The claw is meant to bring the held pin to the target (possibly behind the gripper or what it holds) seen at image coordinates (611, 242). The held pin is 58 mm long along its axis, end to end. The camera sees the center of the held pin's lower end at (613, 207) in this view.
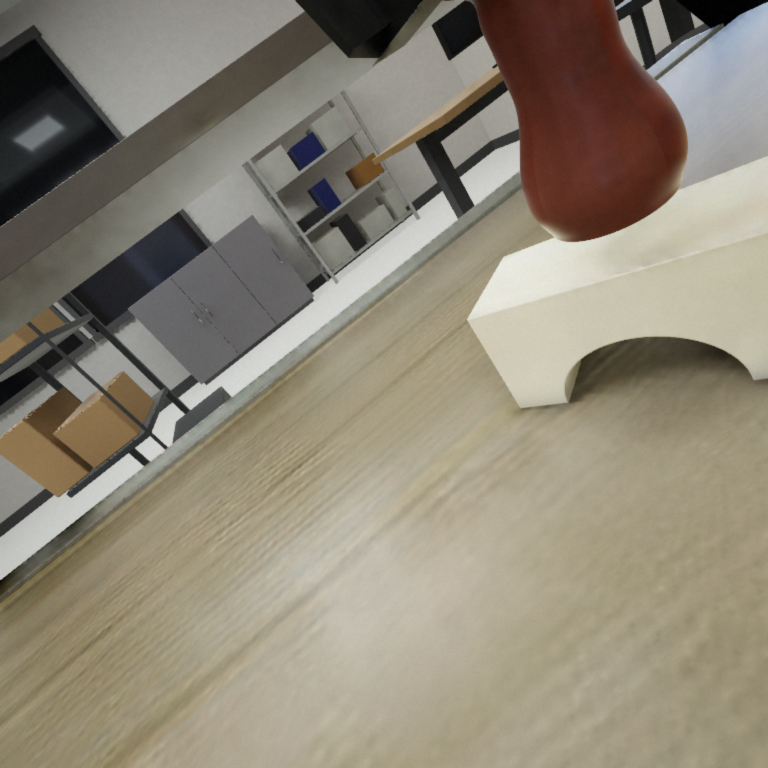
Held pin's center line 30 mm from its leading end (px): (551, 31)
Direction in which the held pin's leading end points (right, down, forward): [0.54, 0.71, 0.45]
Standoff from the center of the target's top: 0.010 m
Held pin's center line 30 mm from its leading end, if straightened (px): (544, 35)
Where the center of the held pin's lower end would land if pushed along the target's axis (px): (631, 252)
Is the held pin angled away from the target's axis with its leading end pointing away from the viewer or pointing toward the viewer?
Away
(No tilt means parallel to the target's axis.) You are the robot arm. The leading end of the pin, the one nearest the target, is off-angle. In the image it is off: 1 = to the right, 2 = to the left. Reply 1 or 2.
2
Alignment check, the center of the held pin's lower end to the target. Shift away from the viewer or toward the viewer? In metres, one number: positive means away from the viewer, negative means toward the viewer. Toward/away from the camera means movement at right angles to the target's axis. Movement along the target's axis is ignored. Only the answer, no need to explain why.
0.008
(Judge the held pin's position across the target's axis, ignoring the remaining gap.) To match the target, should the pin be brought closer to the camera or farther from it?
Farther
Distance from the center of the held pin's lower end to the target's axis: 0.009 m
